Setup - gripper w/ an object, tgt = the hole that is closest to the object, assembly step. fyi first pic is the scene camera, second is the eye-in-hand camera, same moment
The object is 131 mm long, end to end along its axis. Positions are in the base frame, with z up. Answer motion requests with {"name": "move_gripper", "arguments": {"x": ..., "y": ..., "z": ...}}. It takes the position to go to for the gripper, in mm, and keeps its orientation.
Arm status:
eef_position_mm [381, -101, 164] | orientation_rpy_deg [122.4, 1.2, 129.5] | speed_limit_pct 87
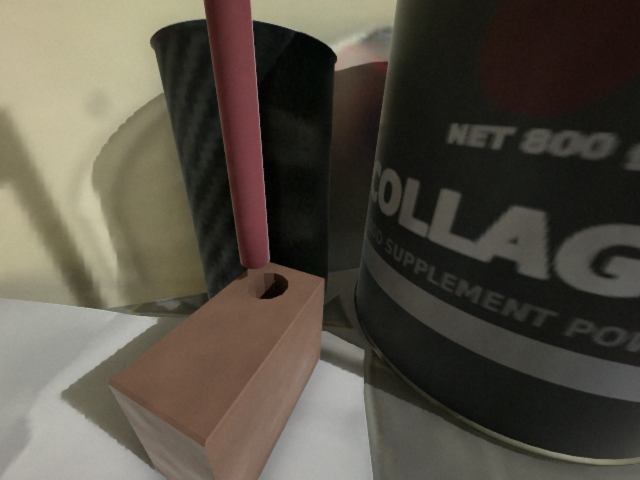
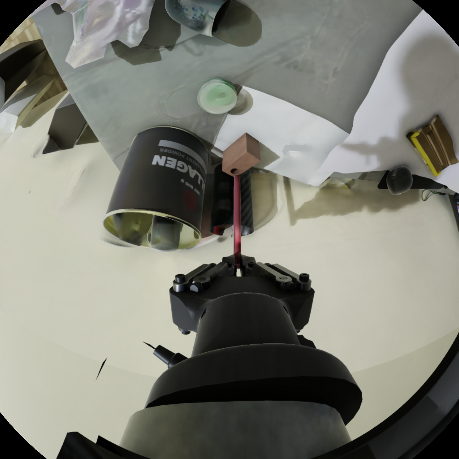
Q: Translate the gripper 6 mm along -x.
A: {"name": "move_gripper", "arguments": {"x": 375, "y": -101, "z": 164}}
